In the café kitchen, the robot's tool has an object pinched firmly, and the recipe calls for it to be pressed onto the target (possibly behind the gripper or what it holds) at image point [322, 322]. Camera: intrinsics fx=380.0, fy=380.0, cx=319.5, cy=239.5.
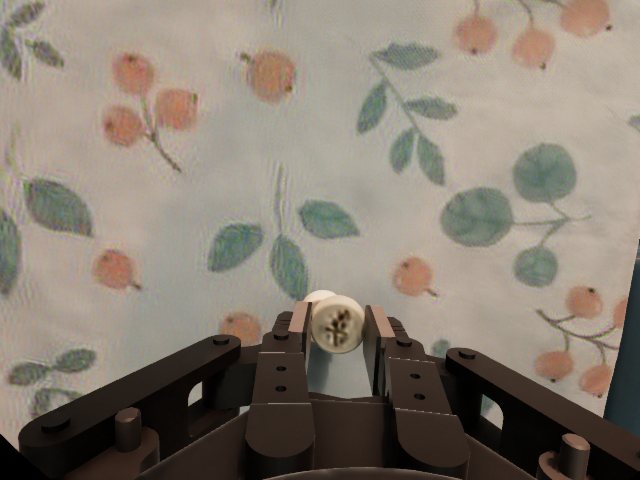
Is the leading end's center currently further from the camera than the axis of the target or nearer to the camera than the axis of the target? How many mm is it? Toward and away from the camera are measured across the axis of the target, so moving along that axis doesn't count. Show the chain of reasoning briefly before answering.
Leading end at (337, 320), target at (322, 322)
Gap along the axis ≈ 14.3 mm
Pushed straight on, it lands at (338, 310)
Its miss has a component of 13.8 px nearer to the camera
Scale that way ≈ 1.99 px/mm
Offset = 13.8 / 1.99 = 6.9 mm
Answer: 6.9 mm nearer

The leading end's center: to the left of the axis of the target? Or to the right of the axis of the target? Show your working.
Leading end at (337, 320), target at (322, 322)
Gap along the axis ≈ 14.3 mm
Pushed straight on, it lands at (338, 310)
Its miss has a component of 14.6 px to the right
Scale that way ≈ 2.06 px/mm
Offset = 14.6 / 2.06 = 7.1 mm
Answer: right
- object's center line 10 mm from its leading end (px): (338, 328)
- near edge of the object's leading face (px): (340, 294)
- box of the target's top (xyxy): [297, 298, 346, 345]
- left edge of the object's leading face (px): (311, 317)
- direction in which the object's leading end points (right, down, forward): [0.04, -0.17, 0.98]
